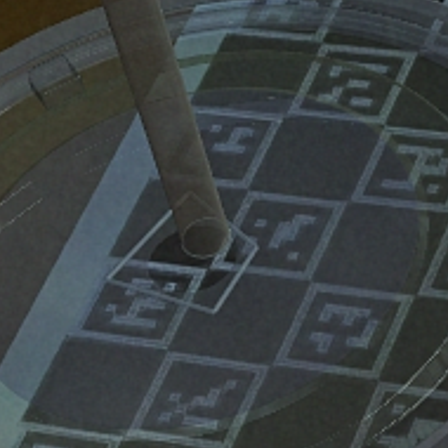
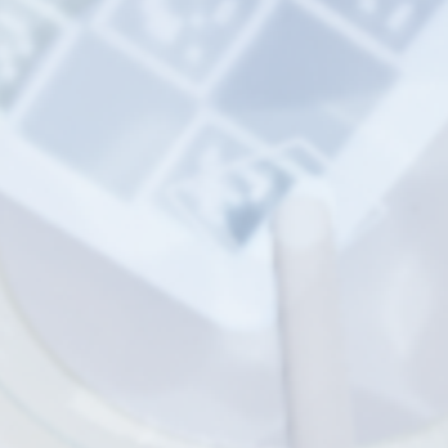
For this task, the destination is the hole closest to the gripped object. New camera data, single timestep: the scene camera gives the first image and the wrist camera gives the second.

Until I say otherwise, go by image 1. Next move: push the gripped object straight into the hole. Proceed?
No. Tilt the gripped object's tail end 7° to the far side, pivoting on its leading end. Move the gripped object 3.3 mm left and 3.4 mm to the far side. Then slide it straight in.
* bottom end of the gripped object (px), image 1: (205, 238)
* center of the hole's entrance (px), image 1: (181, 251)
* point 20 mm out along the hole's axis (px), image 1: (142, 133)
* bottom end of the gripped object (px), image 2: (301, 221)
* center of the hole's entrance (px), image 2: (267, 224)
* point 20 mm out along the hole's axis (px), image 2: (251, 358)
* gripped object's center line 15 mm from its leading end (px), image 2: (310, 323)
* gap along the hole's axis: 4.2 mm
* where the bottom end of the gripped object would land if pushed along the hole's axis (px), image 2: (304, 194)
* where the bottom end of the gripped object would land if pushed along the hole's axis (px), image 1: (213, 262)
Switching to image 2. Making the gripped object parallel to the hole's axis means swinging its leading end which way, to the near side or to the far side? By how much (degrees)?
0°
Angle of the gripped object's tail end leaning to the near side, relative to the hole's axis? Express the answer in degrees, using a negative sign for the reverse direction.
0
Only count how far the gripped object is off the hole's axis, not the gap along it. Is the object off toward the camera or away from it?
toward
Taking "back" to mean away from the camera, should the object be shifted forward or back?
back
